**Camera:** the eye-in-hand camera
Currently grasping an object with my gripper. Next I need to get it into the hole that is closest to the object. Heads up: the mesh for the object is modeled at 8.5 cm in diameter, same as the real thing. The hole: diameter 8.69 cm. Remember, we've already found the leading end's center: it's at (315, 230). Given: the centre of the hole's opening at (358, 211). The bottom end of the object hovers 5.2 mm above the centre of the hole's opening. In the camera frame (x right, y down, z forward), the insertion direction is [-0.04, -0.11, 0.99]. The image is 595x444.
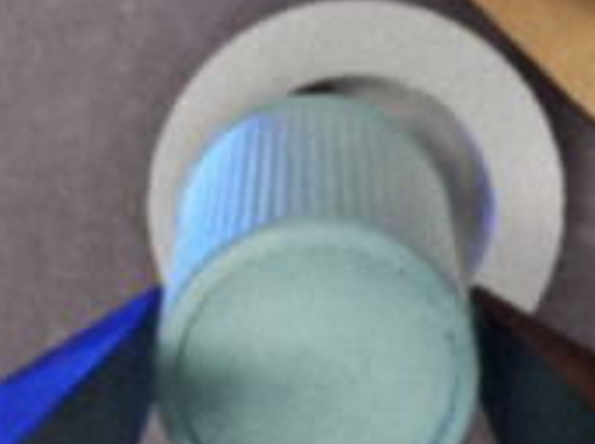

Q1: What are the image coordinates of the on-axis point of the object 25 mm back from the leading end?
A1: (315, 252)

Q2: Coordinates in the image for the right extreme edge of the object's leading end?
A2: (450, 229)

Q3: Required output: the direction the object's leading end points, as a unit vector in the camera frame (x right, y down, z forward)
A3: [-0.04, -0.18, 0.98]

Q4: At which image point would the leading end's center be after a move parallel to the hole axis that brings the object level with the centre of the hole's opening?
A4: (315, 228)

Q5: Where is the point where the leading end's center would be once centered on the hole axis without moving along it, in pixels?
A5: (359, 213)

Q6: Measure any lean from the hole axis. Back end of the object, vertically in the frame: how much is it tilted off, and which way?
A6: 4°, down

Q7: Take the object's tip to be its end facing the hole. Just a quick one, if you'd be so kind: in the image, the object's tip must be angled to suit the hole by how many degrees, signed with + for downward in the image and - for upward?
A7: +4°

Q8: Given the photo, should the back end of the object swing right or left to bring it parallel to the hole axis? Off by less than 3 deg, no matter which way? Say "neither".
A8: neither

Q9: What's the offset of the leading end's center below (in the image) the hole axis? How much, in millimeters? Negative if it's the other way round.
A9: 5.4

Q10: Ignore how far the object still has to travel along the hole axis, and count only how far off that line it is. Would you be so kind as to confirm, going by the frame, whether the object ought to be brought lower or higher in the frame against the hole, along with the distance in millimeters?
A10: Higher, 5.4 mm
